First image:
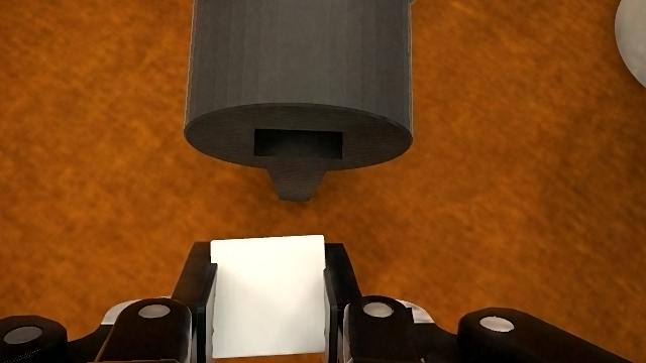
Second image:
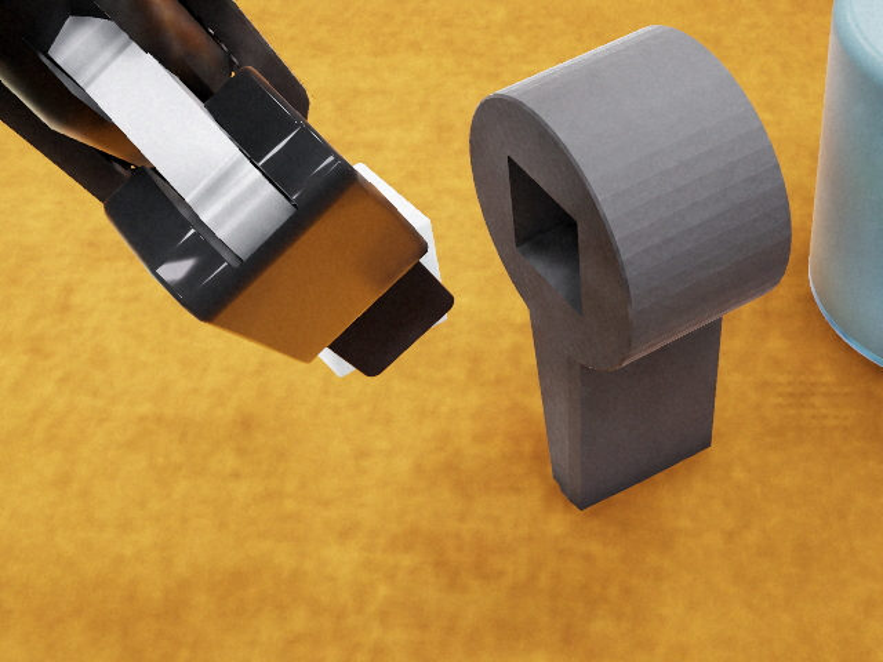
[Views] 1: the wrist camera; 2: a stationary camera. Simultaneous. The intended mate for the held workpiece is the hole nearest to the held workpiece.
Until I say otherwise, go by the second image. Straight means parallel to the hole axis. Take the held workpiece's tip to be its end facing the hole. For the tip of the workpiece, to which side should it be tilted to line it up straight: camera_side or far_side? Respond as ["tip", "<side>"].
["tip", "camera_side"]
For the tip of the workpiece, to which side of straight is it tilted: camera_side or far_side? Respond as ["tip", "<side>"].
["tip", "far_side"]
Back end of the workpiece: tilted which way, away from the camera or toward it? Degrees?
Toward the camera, 3°
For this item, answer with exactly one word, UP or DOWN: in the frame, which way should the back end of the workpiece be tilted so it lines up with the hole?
UP
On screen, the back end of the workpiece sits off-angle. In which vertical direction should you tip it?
Up
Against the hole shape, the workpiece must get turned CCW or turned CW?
CW
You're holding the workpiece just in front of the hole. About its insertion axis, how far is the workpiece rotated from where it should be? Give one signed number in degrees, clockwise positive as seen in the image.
-3°
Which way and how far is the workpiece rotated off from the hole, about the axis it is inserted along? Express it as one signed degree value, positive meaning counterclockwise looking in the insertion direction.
+3°
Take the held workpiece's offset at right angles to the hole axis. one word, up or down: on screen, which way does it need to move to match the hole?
down
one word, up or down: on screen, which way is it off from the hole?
up
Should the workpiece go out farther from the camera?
Yes
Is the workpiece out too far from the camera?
No
